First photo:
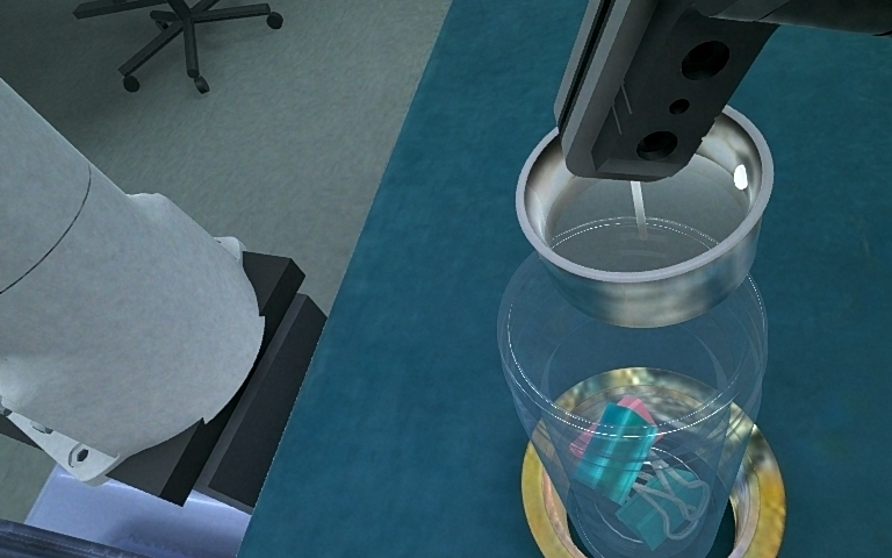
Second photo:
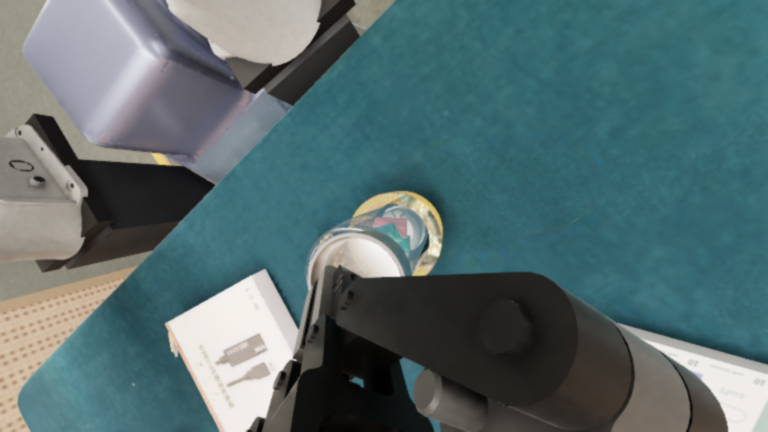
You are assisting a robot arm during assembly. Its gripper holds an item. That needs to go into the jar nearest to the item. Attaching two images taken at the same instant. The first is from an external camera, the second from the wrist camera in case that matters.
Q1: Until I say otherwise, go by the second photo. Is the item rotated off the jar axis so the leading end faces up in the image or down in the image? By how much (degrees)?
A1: Down, 2 deg
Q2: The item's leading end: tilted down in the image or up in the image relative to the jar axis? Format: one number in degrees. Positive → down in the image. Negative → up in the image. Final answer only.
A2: 2
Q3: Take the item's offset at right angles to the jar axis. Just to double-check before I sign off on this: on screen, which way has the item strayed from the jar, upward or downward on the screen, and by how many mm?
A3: Upward, 6.3 mm
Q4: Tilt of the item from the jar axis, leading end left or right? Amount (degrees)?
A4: Right, 3 deg
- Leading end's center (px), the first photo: (643, 238)
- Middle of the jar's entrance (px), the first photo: (622, 314)
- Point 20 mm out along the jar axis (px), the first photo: (617, 266)
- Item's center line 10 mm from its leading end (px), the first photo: (639, 212)
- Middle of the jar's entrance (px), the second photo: (351, 276)
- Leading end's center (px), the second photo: (369, 273)
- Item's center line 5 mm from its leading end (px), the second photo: (366, 275)
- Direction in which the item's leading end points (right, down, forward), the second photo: [0.28, -0.07, 0.96]
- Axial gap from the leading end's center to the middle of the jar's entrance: 10.0 mm
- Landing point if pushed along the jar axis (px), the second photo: (374, 267)
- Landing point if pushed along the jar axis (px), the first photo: (644, 263)
